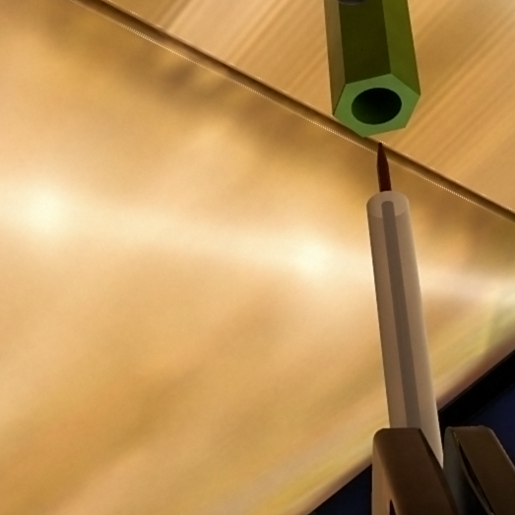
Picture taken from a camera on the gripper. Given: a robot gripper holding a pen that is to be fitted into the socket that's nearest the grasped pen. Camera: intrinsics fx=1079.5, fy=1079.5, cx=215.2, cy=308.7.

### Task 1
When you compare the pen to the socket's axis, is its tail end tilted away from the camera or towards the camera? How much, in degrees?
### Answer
Away, 1 degree
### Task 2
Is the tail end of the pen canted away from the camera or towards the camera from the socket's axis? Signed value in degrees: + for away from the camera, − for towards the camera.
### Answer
1
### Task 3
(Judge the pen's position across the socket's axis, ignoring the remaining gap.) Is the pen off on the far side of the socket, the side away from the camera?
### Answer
No
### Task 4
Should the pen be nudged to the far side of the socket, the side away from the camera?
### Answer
Yes
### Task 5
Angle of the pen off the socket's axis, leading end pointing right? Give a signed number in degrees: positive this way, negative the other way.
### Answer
0
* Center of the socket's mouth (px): (376, 106)
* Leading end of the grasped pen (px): (380, 143)
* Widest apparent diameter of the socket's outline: 51 px
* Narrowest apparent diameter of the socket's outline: 36 px
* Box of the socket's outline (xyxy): [351, 87, 401, 124]
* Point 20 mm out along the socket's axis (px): (384, 176)
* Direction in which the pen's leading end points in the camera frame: [0.00, -0.82, 0.58]
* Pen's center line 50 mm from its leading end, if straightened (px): (402, 352)
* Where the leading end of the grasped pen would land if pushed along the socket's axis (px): (374, 94)
